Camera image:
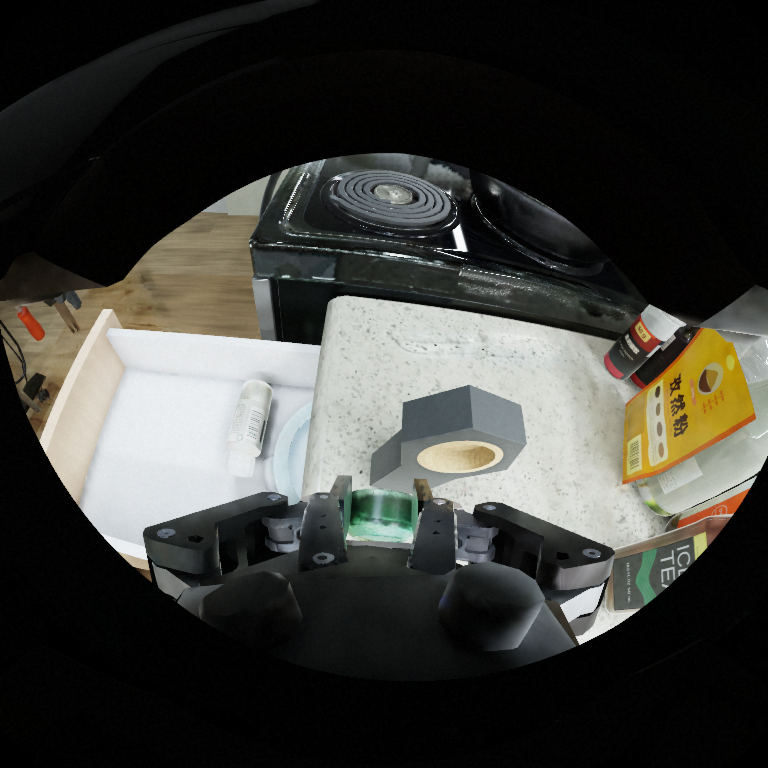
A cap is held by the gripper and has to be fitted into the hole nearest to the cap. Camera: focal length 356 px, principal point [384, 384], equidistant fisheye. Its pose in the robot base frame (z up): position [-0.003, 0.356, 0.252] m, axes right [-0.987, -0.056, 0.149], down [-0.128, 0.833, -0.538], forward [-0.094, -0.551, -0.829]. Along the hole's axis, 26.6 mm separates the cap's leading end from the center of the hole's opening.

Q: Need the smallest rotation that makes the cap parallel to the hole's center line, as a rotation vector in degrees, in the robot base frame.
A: [0, 0, 1]
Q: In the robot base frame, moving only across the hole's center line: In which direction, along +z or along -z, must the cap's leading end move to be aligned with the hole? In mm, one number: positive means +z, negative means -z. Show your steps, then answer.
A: Move right ≈ 43.6 mm, along [-0.97, 0.00, 0.24]
Move farther from the camera ≈ 6.7 mm, along [-0.24, 0.00, -0.97]
z: 43.6 × 0.24 + 6.7 × -0.97 = 4.0 mm
=> 4.0
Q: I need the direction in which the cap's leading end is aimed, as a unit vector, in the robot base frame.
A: [-0.02, -1.00, 0.00]
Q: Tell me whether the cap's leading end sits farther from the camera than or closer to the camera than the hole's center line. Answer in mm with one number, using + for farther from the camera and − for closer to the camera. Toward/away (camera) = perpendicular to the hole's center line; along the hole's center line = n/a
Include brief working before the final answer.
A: Leading end at [382, 499], hole at [460, 458]
Gap along the axis ≈ 26.6 mm
Pushed straight in, it lands at [385, 454]
Its miss has a component of 4.3 px closer to the camera
Scale that way ≈ 0.64 px/mm
Offset = 4.3 / 0.64 = 6.7 mm
=> -6.7
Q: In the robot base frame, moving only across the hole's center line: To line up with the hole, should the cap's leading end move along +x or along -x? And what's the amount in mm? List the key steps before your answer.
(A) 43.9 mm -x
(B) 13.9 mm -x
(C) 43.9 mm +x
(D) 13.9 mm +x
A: Move right ≈ 43.6 mm, along [-0.97, 0.00, 0.24]
Move farther from the camera ≈ 6.7 mm, along [-0.24, 0.00, -0.97]
x: 43.6 × -0.97 + 6.7 × -0.24 = -43.9 mm
=> A
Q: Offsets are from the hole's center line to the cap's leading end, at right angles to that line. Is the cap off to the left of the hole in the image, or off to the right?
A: It's off to the left.
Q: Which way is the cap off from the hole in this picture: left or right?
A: left
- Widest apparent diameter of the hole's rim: 70 px
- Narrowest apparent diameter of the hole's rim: 26 px
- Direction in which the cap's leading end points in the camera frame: [0.07, -0.83, 0.55]
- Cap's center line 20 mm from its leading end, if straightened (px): [380, 534]
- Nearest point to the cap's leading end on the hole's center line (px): [461, 502]
